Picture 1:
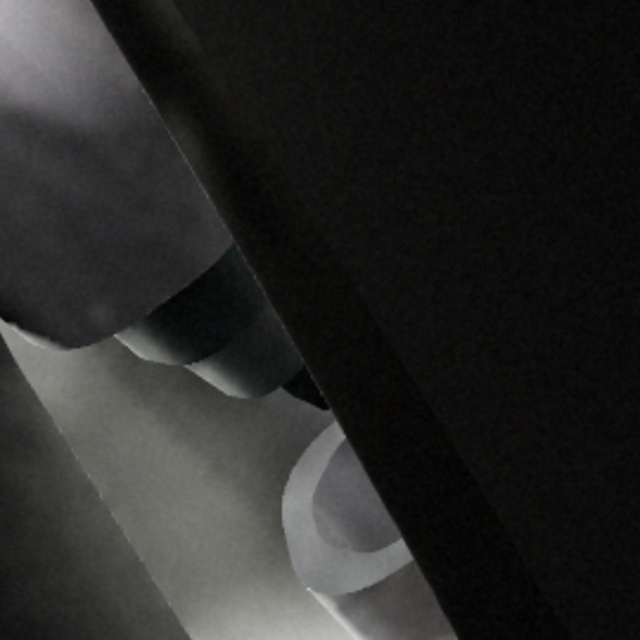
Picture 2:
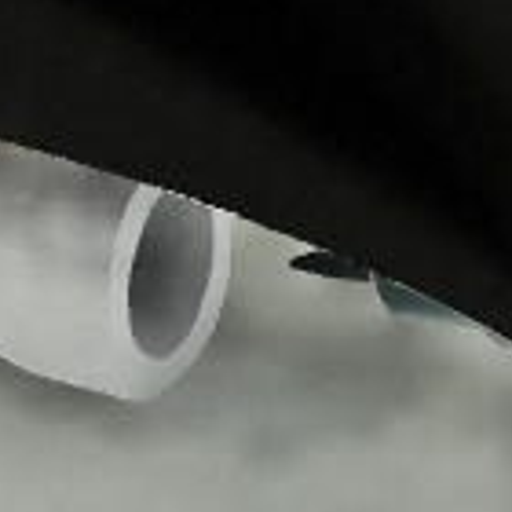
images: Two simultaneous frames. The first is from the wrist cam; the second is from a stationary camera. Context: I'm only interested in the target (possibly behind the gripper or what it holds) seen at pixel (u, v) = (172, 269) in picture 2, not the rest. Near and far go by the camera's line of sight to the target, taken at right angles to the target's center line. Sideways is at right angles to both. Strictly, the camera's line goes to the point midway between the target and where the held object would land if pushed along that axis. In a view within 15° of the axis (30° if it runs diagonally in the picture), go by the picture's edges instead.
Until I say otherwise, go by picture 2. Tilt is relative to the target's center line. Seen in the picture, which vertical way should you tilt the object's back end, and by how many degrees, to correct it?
Down, 12°

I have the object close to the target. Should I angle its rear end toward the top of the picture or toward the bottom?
Bottom

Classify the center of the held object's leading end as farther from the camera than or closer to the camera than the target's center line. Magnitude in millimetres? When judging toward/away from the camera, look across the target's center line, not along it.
2.0 mm closer

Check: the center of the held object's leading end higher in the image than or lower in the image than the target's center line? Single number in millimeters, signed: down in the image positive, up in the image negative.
-2.0

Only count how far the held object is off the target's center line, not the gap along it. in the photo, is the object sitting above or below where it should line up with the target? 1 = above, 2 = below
1

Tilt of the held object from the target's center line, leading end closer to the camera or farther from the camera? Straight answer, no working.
Farther

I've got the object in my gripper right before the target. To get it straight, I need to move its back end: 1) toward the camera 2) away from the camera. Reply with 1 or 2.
2
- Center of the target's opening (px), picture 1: (385, 475)
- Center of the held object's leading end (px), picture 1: (326, 406)
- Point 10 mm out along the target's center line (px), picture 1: (299, 372)
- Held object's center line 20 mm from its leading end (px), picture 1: (146, 222)
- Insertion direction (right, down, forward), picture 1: [0.55, 0.76, 0.35]
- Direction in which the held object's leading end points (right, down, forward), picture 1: [0.48, 0.66, 0.57]
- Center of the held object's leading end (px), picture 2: (291, 263)
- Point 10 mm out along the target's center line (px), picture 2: (315, 302)
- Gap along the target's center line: 8.8 mm
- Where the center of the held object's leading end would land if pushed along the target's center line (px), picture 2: (165, 235)
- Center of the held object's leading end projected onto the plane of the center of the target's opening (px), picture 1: (402, 497)
